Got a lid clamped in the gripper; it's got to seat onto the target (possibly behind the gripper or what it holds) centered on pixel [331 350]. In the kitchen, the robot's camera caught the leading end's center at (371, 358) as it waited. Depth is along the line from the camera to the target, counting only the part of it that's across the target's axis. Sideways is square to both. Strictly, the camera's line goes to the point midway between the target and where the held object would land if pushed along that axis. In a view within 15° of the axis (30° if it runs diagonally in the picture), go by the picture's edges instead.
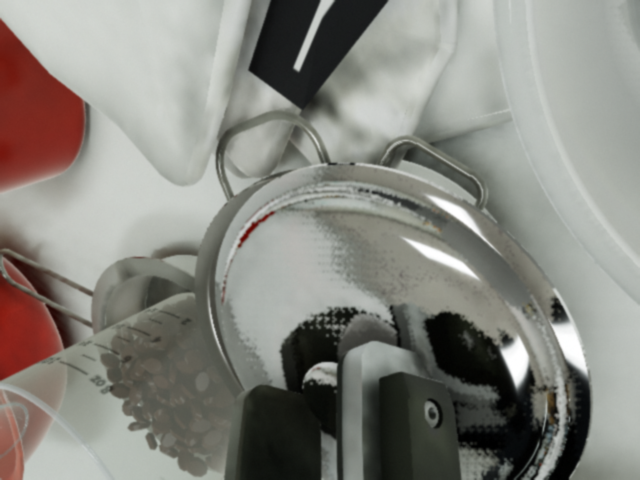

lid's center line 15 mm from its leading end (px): (340, 393)
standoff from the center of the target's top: 10.2 mm
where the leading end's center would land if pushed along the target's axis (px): (389, 336)
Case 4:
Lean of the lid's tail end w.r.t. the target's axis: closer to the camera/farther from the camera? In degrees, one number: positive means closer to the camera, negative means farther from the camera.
-1
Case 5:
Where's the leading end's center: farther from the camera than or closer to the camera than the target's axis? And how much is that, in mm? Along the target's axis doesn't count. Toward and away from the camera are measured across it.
closer, 17.7 mm
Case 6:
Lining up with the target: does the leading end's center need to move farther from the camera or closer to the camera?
farther
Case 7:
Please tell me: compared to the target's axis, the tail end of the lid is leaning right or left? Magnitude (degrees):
left, 1 degree
